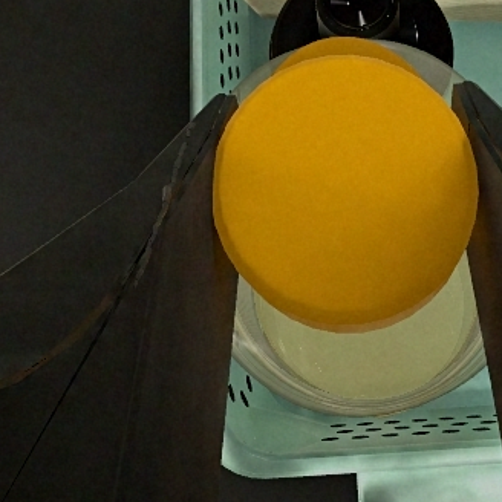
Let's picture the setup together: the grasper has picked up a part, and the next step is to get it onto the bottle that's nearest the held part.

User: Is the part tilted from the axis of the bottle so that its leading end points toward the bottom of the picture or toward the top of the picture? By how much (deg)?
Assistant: Up, 1 deg
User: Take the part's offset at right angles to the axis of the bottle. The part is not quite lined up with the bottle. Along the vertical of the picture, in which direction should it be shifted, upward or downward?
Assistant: Upward
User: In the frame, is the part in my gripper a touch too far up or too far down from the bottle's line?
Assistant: down
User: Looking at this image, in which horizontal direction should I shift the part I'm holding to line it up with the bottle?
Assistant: To the left.
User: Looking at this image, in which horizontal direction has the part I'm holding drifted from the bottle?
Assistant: To the right.
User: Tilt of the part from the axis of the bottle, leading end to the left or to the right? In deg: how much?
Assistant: 0 deg
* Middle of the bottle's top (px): [342, 114]
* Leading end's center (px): [346, 203]
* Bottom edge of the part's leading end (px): [349, 334]
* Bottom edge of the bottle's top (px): [344, 201]
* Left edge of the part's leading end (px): [226, 205]
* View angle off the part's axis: 11 deg
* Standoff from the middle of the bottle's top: 17.8 mm
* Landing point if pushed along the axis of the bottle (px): [351, 227]
